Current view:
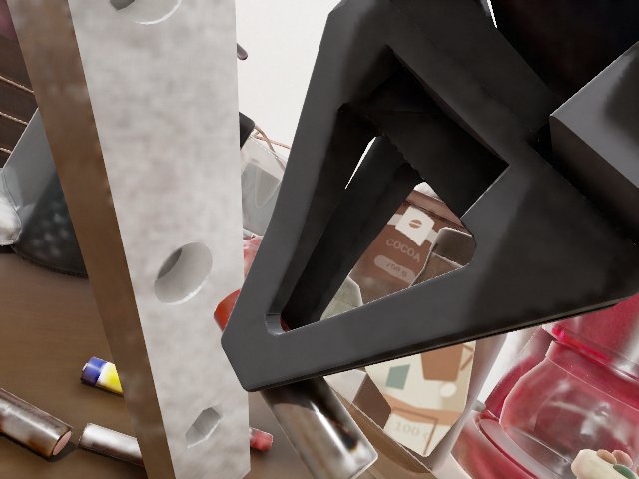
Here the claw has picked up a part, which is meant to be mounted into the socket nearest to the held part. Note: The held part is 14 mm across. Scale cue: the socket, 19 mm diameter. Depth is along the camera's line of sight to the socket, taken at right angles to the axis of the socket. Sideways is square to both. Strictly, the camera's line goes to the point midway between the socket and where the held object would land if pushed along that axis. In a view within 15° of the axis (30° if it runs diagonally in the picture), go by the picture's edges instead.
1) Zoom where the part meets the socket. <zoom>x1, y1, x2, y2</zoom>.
<zoom>90, 109, 460, 479</zoom>
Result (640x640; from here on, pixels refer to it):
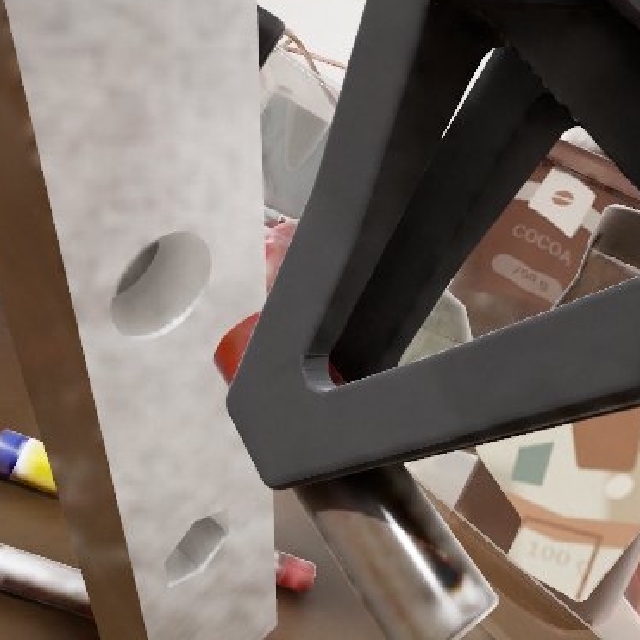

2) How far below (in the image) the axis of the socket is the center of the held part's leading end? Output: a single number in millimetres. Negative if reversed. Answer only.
-2

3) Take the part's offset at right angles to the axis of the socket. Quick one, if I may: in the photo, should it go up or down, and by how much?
Down, 2 mm

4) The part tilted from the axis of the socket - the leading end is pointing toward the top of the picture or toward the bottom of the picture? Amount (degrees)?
18.4° up

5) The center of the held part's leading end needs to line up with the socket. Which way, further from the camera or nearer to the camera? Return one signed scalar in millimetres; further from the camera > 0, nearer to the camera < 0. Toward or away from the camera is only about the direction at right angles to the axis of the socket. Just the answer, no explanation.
-1

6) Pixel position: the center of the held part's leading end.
(250, 331)

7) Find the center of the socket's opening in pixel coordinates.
(164, 286)

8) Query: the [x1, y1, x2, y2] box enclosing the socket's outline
[110, 231, 211, 340]

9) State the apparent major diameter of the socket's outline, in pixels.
125

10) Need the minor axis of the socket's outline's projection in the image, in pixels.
79

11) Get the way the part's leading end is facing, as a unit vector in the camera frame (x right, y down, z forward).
[-0.58, -0.68, 0.45]

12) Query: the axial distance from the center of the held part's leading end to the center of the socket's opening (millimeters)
17

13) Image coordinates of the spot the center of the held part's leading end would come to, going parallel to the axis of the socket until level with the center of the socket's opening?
(177, 279)

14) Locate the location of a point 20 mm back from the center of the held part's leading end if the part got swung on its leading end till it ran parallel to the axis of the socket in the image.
(350, 401)
